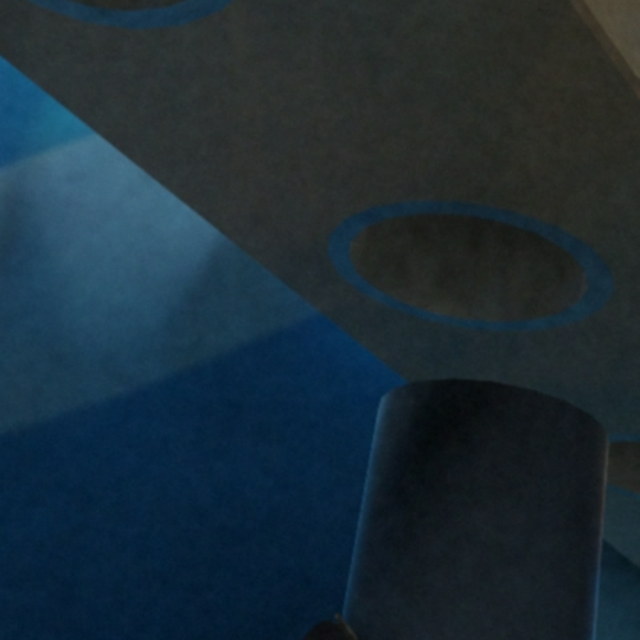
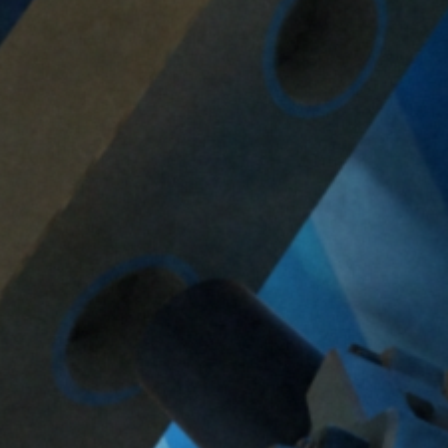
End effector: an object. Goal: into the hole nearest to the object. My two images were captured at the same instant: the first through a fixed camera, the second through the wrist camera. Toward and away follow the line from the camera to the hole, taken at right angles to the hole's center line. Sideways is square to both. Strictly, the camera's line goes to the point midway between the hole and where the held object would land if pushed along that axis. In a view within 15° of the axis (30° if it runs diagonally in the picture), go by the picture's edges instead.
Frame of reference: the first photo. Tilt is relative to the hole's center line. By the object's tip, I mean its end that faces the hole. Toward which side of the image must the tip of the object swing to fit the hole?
Right
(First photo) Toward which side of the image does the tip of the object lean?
Left
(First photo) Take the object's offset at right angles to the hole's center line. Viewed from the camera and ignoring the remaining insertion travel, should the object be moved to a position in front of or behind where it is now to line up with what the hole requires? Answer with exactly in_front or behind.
in_front
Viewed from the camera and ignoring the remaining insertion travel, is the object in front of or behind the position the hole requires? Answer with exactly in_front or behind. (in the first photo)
behind
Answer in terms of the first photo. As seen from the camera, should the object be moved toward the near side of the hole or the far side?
near
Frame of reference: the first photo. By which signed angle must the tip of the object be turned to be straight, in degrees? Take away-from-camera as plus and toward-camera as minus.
-3°
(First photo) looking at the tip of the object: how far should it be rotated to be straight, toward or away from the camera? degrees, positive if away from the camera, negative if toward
-3°
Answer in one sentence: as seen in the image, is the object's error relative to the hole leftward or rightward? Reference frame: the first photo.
Its error is rightward.
